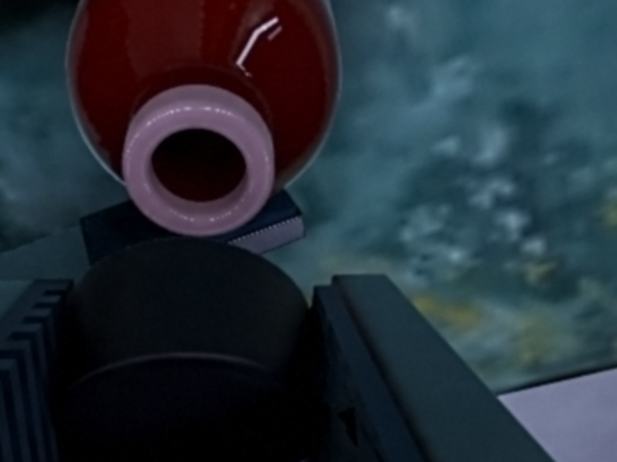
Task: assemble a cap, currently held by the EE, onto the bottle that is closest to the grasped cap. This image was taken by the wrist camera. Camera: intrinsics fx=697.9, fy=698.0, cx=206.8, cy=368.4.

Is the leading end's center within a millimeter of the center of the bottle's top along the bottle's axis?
no
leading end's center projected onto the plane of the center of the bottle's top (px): (199,152)
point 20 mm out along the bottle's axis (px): (191,270)
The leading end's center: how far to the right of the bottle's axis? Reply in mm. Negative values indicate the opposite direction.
0.1
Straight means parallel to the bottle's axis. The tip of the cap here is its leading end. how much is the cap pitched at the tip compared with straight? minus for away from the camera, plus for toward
+2°
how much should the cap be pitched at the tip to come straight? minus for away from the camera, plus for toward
-2°
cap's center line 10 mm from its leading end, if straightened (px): (183,405)
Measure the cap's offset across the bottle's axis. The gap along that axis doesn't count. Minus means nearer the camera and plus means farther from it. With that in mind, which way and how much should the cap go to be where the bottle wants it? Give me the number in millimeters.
+4.1 mm
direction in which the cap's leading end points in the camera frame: [0.01, -0.78, 0.63]
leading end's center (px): (188,330)
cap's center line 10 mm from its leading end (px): (185,407)
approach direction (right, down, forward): [0.03, -0.75, 0.66]
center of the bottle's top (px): (197,177)
